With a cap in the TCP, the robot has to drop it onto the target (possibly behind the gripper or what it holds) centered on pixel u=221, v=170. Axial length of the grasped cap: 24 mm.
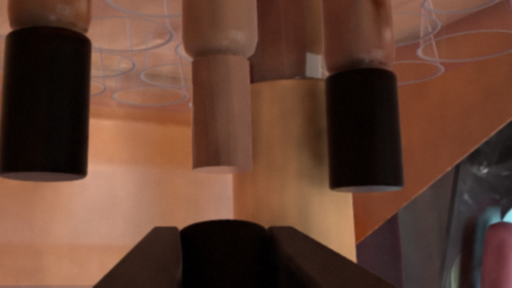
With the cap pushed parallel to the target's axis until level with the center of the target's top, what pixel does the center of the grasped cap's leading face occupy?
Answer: (221, 162)

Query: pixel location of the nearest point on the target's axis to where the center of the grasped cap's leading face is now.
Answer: (223, 233)

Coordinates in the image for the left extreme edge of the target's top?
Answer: (191, 170)

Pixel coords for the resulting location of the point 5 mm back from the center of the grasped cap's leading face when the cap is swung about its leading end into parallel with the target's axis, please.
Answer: (223, 262)

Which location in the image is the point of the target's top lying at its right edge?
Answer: (252, 170)

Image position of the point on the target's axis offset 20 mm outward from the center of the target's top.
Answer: (224, 284)

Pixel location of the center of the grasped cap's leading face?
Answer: (222, 231)

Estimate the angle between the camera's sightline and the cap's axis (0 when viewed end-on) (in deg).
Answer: 74.0 degrees

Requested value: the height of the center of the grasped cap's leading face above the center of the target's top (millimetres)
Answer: 11.3 mm

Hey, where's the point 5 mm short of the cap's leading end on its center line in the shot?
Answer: (224, 262)

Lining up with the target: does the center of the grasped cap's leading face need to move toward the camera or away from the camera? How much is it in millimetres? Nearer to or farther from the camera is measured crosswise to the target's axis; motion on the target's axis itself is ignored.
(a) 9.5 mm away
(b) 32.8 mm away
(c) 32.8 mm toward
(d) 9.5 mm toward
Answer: a

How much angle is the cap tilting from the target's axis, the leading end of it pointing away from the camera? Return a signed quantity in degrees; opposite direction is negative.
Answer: 13.7

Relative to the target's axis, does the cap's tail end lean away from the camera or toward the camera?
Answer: toward

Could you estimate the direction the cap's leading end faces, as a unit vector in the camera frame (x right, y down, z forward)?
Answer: [-0.01, -0.88, 0.47]

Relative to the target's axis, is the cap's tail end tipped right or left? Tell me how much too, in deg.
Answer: right, 1.6 degrees
